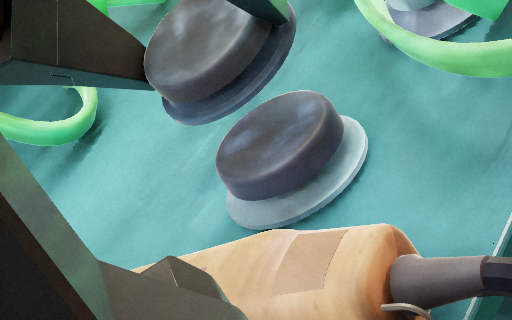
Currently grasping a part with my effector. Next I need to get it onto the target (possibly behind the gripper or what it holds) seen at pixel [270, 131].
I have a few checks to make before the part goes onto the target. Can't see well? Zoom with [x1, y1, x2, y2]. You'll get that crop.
[110, 0, 360, 250]
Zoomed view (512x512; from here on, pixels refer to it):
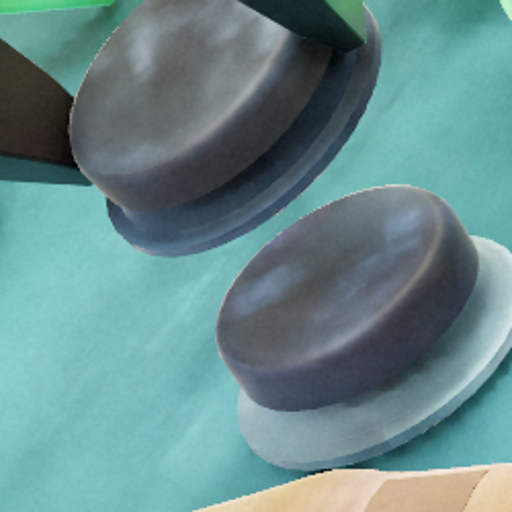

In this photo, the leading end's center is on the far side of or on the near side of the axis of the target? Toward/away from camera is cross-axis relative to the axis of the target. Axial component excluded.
far side

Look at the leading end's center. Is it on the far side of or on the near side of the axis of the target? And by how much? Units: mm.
far side, 3.9 mm

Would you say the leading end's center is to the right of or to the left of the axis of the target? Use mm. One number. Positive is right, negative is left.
2.2

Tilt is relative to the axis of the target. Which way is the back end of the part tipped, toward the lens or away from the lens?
Toward the lens

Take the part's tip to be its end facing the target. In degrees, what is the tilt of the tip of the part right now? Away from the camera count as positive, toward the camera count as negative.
+4°

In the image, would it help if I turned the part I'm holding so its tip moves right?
No

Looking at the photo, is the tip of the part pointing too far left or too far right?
It's pointing too far right.

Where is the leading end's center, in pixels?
x=248, y=126

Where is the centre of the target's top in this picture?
x=327, y=269

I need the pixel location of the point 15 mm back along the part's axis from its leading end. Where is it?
x=193, y=70

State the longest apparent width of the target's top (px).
265 px

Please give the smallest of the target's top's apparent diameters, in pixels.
129 px

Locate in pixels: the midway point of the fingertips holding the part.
x=220, y=103

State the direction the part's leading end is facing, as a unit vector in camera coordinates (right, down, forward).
[0.59, 0.59, 0.55]

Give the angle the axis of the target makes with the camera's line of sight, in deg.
61°

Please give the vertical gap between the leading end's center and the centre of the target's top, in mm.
29.1 mm

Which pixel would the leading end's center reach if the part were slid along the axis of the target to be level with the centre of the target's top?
x=332, y=253
